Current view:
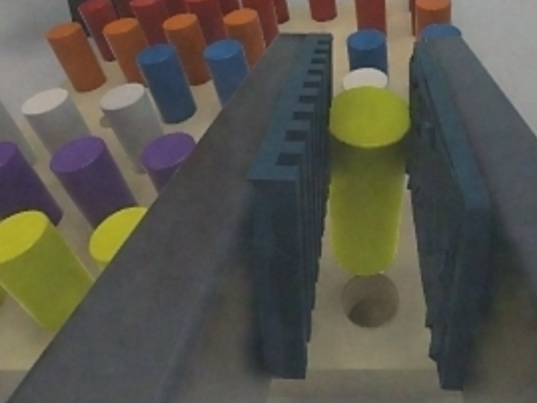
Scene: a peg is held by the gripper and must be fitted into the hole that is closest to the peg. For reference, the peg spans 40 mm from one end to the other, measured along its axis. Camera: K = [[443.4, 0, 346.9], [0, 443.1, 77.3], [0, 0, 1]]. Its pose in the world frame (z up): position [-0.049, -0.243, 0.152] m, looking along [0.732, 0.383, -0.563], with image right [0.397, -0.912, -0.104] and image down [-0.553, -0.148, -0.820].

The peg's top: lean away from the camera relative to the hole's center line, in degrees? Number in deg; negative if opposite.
-6

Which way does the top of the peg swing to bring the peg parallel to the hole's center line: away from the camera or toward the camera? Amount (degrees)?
Away, 6°

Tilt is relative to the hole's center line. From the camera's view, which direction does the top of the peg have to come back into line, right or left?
Left

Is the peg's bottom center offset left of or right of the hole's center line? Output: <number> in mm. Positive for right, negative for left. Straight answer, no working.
0

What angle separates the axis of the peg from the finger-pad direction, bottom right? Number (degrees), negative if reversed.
0

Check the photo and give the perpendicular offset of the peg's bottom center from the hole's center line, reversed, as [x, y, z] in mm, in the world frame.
[-0.3, 0.3, 0.0]

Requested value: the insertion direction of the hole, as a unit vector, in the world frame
[0.00, 0.00, -1.00]

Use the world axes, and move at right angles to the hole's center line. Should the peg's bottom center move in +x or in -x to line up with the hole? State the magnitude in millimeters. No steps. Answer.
0 mm

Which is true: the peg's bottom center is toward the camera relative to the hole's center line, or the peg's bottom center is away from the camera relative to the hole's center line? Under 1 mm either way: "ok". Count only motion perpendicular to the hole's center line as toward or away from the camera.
ok

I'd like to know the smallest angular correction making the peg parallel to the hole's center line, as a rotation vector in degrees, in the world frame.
[-7, 3, 0]

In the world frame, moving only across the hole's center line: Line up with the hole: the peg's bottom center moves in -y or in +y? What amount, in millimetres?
0 mm

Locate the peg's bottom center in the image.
[364, 244]

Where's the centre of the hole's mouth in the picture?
[369, 298]

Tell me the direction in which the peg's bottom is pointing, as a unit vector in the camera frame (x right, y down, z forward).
[0.01, 0.77, 0.64]

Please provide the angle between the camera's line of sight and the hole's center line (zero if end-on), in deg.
29°

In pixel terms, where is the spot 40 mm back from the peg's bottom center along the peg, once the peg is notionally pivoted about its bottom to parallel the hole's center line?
[344, 101]

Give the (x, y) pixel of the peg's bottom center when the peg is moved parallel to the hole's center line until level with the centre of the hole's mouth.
[371, 297]
